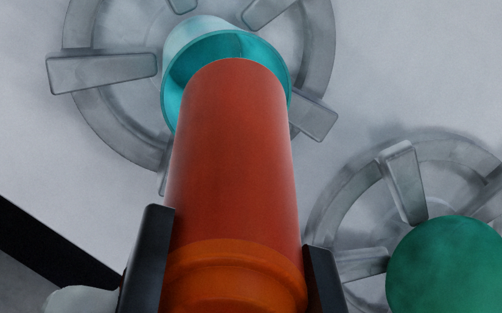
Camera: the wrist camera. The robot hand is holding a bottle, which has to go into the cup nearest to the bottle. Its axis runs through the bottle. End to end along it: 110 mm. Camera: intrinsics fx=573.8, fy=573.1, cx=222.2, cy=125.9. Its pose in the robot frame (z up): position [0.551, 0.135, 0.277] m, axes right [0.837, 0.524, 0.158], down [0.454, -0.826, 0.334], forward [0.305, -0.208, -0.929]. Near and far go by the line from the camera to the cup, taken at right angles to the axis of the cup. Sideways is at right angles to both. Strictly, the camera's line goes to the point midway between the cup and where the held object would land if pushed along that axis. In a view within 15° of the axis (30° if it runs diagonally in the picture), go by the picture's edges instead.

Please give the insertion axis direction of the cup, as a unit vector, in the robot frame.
[0.00, 0.00, -1.00]

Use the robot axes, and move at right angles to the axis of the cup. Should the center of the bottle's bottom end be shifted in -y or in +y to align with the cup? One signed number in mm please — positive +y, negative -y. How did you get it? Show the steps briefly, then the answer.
Move right ≈ -0.6 mm, along [0.48, 0.88, 0.00]
Move away from the camera ≈ 2.1 mm, along [0.88, -0.48, 0.00]
y: -0.6 × 0.88 + 2.1 × -0.48 = -1.5 mm
So: -1.5

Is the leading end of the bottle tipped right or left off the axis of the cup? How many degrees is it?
right, 13°

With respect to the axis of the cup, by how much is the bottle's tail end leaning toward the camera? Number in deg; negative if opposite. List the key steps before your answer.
Leading end at (233, 103)
50 mm back along its center line: (238, 194)
If it were straight, that would be at (268, 162)
The difference has a component of 15.5 px away from the camera
At about 3.46 px/mm, that's 15.5 / 3.46 = 4.5 mm
Its tail end leans asin(4.5 / 50) = 5° that way, so its leading end points toward the camera
So: -5

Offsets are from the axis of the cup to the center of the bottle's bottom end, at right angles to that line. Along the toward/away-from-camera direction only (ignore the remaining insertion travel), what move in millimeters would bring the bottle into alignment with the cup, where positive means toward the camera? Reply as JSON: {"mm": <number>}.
{"mm": -2.1}

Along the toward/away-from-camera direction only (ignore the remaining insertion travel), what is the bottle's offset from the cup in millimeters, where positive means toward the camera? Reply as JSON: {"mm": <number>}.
{"mm": 2.1}

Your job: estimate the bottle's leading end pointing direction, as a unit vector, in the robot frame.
[0.03, 0.23, -0.97]

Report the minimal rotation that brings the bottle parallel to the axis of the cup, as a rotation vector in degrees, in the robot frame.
[-14, 2, 0]
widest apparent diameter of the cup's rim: 127 px
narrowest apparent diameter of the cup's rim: 119 px
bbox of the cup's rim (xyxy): [163, 33, 288, 154]
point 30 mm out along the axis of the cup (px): (242, 123)
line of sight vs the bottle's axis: 28°
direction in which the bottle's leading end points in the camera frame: [-0.01, -0.51, 0.86]
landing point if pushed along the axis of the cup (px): (225, 90)
